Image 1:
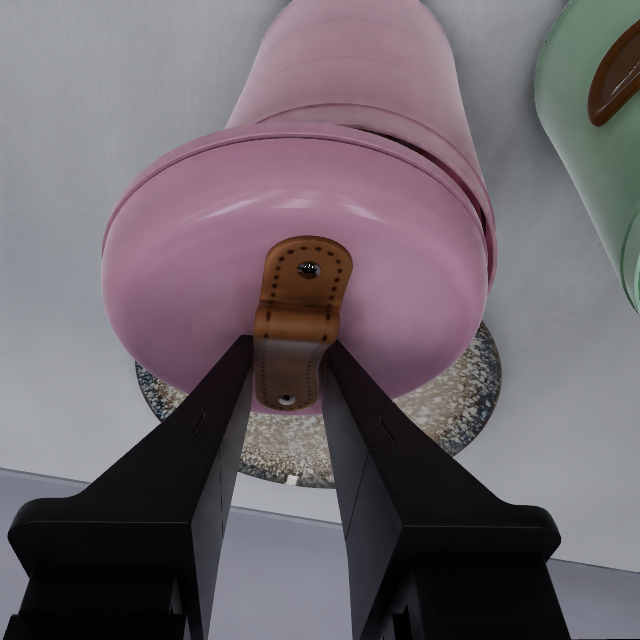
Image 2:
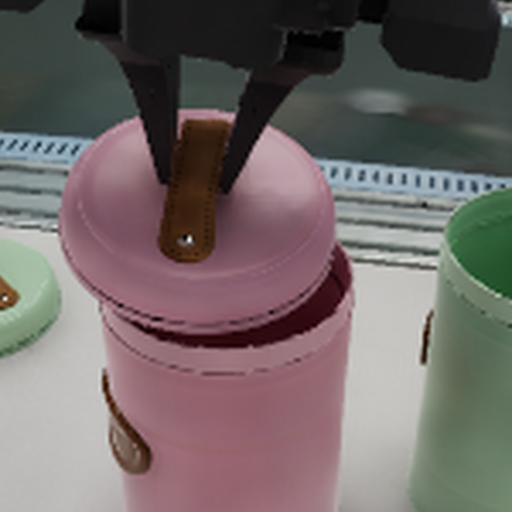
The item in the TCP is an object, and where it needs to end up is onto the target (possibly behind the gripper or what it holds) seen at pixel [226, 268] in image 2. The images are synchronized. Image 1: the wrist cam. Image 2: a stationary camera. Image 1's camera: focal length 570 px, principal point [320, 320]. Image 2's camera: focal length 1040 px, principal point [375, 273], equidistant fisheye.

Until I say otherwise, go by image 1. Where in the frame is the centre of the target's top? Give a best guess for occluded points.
[337, 272]
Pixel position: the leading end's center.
[297, 279]
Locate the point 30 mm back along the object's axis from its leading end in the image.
[295, 363]
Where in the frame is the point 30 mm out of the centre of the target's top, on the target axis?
[331, 335]
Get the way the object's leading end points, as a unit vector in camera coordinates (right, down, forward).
[-0.01, -0.81, 0.58]
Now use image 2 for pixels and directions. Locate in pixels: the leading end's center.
[197, 227]
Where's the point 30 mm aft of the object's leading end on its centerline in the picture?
[202, 171]
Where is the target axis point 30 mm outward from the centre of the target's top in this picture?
[225, 205]
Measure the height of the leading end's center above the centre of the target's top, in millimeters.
14.7 mm
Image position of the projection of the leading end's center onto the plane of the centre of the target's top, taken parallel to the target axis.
[198, 257]
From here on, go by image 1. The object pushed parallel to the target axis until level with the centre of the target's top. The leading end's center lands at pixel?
[301, 251]
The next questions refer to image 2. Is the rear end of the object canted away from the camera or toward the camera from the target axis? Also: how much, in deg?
toward, 11.4°
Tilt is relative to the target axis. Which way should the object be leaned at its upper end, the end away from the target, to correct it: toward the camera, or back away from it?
Back away from it
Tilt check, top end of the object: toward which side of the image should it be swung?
Left
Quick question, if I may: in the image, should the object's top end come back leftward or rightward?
It should come back 4.7° leftward.
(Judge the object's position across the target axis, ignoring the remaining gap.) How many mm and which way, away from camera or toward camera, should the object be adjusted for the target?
8.6 mm toward the camera.
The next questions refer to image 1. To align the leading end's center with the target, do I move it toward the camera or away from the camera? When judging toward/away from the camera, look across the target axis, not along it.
away
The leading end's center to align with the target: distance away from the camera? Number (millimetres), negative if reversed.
+7.0
